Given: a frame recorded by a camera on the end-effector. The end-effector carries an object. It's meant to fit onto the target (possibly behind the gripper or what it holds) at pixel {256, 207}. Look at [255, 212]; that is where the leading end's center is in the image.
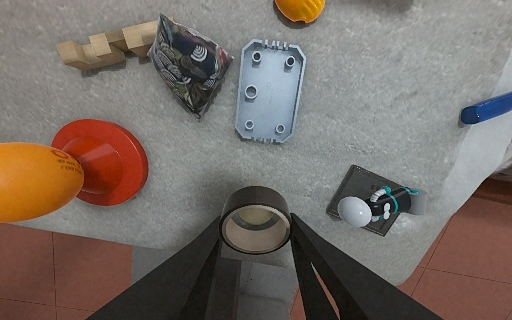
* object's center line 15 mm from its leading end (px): [256, 229]
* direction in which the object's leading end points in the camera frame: [-0.01, -0.42, 0.91]
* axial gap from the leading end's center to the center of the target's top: 7.6 mm
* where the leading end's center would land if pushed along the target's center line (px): [255, 207]
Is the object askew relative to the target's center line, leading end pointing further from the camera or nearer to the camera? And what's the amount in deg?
nearer, 14 degrees
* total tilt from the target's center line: 14 degrees
